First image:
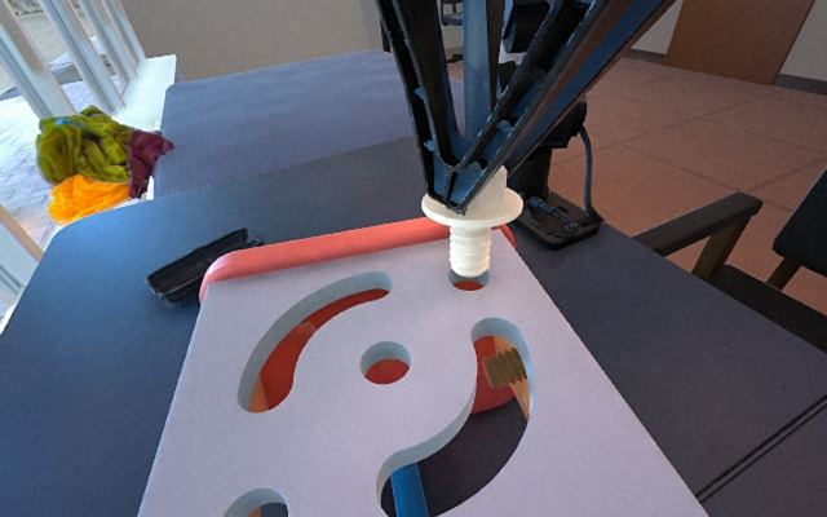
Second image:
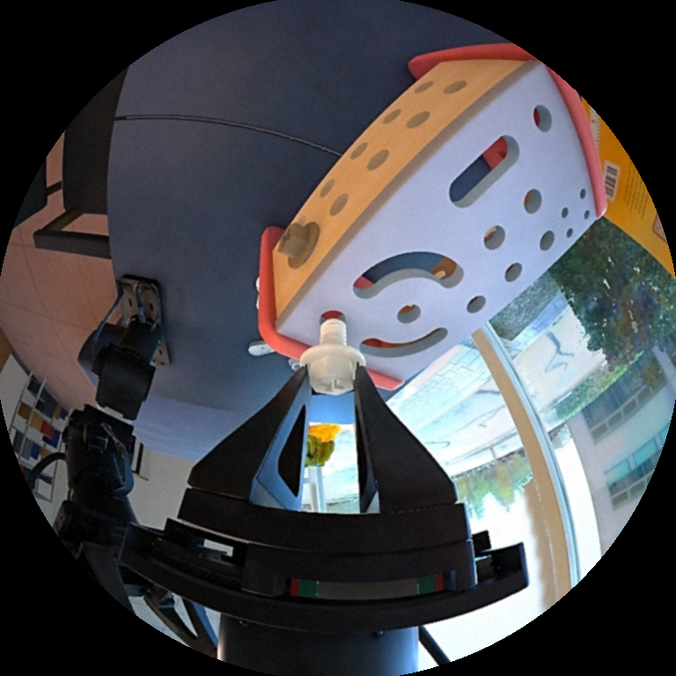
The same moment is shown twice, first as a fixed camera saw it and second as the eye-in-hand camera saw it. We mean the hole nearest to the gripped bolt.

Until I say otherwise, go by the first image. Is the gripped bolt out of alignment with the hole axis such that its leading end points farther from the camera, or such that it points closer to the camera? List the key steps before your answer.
Leading end at (469, 269)
20 mm back along its center line: (470, 220)
If it were straight, that would be at (470, 224)
The difference has a component of 4.6 px farther from the camera
At about 1.66 px/mm, that's 4.6 / 1.66 = 2.8 mm
Its back end leans asin(2.8 / 20) = 8° that way, so its leading end points closer to the camera
So: Closer
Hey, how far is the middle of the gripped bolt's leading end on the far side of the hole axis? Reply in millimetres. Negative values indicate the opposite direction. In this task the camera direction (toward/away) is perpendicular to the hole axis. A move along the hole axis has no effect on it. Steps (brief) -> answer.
The first image: leading end at (469, 269), hole at (468, 276)
The second image: leading end at (334, 324), hole at (332, 320)
Let g be the gap along the axis, d the offset away from the first image's camera, and s the offset to the right in the first image
s ≈ 0.0 mm
In the first image it looks 2.5 mm out along the axis: 0.74 g + 0.67 d = 2.5
In the second image it looks 0.6 mm across the axis (right is positive): -0.89 d - 0.46 s = 0.6
Solving: g = 4.0 mm, d = -0.7 mm
So: -0.7
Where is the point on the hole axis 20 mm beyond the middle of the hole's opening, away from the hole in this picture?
(469, 232)
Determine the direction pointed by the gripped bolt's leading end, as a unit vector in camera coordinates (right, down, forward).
[0.05, 0.85, 0.52]
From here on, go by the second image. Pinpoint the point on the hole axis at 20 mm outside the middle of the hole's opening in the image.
(336, 347)
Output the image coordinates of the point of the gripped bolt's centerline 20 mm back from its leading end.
(333, 354)
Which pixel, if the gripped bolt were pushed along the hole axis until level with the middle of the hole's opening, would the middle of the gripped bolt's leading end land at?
(333, 319)
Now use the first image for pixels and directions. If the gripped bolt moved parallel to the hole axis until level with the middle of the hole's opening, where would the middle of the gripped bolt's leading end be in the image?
(468, 277)
